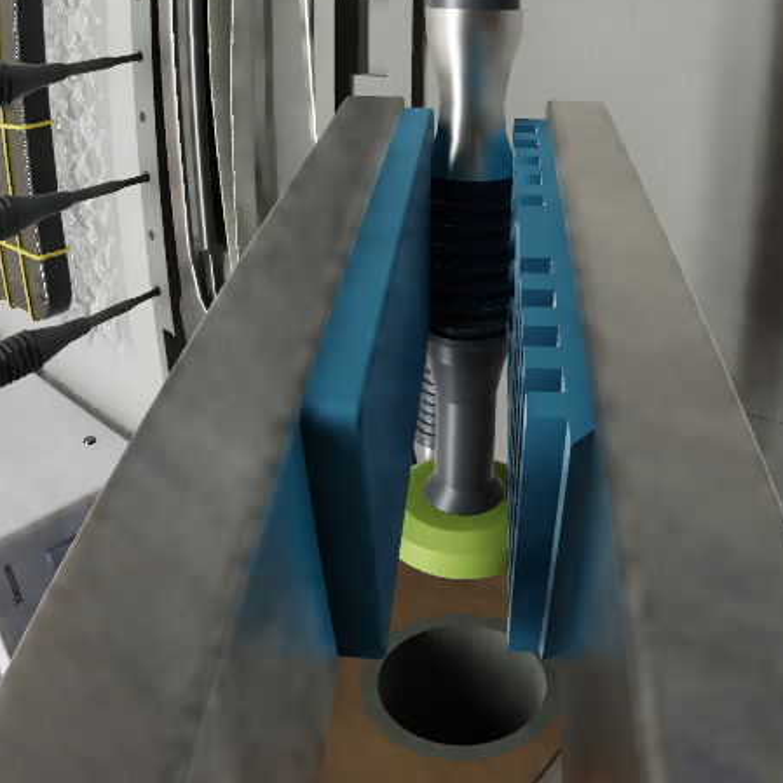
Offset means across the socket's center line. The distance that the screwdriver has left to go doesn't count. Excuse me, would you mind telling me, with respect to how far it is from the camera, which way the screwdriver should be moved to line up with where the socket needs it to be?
Nearer the camera

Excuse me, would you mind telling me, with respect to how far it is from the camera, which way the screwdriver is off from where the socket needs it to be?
Too far from the camera

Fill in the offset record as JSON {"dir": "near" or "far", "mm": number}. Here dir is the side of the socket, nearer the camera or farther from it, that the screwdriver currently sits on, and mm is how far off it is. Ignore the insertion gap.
{"dir": "far", "mm": 8.7}
